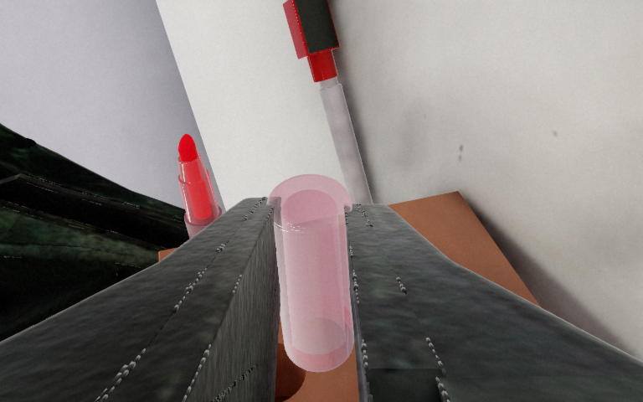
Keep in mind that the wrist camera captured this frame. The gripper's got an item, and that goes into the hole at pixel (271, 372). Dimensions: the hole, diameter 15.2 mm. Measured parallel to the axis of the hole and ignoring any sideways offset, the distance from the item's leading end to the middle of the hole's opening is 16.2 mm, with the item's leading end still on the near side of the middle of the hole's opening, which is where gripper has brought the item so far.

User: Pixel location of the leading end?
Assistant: [319, 340]

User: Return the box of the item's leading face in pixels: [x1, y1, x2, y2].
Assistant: [284, 310, 353, 372]

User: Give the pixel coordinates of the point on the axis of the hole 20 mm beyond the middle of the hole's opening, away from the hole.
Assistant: [261, 316]

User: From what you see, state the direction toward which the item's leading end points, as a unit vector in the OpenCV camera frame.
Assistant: [0.04, 0.71, 0.70]

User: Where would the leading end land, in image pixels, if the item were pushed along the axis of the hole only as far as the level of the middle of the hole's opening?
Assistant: [322, 384]

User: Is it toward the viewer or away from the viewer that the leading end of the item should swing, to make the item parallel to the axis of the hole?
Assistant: toward

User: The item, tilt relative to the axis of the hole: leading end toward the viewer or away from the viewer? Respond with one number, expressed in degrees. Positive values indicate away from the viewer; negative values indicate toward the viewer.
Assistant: 4

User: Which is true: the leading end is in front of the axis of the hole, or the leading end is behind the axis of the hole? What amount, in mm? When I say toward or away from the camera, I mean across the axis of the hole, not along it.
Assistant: 4.9 mm in front

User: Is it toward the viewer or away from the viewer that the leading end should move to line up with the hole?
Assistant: away

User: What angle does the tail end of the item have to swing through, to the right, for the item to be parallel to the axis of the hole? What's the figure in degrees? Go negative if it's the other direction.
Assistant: 0

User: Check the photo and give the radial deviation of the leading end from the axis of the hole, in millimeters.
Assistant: 11.7

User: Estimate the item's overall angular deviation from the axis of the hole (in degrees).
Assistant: 4
